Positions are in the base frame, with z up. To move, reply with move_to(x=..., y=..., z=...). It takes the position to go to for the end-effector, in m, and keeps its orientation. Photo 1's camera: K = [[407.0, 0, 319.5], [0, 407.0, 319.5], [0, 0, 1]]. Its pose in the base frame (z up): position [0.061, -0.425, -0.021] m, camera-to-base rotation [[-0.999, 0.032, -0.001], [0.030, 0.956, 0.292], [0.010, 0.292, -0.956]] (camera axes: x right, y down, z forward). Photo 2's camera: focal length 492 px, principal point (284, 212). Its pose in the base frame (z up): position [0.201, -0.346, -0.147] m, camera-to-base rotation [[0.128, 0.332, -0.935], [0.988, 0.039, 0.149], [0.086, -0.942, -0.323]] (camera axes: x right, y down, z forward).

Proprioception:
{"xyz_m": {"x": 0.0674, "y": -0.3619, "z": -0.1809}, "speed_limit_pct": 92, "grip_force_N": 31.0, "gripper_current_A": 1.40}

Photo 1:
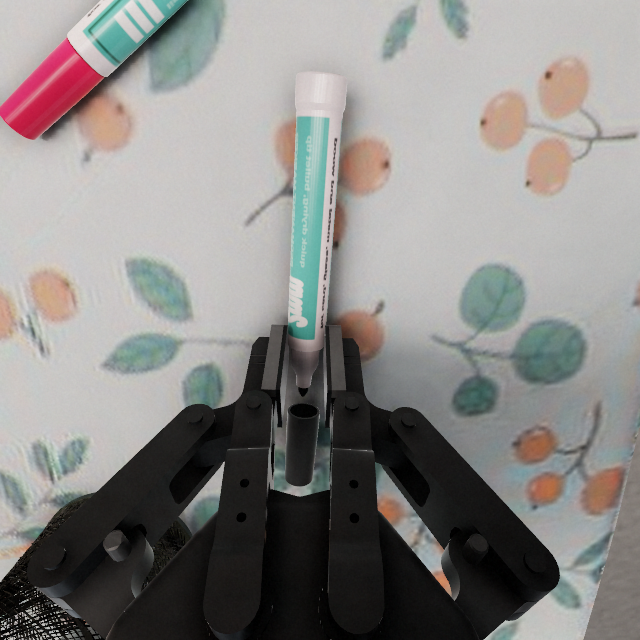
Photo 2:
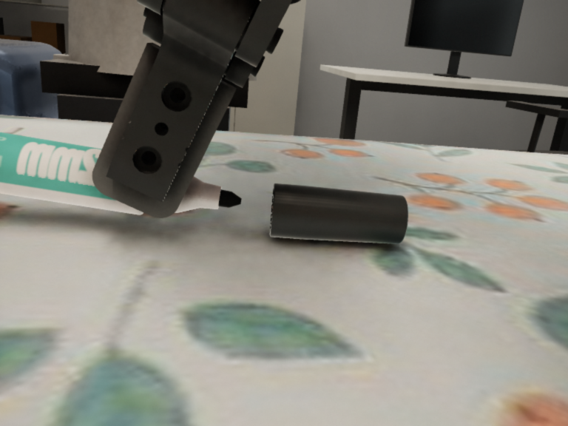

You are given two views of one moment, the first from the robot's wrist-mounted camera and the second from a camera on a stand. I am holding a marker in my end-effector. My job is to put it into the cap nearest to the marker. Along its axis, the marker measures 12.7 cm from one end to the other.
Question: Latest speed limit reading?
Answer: 92%

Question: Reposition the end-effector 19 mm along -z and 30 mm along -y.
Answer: move_to(x=0.0674, y=-0.3919, z=-0.1999)

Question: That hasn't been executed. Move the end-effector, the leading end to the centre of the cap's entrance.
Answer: move_to(x=0.0674, y=-0.3531, z=-0.1831)
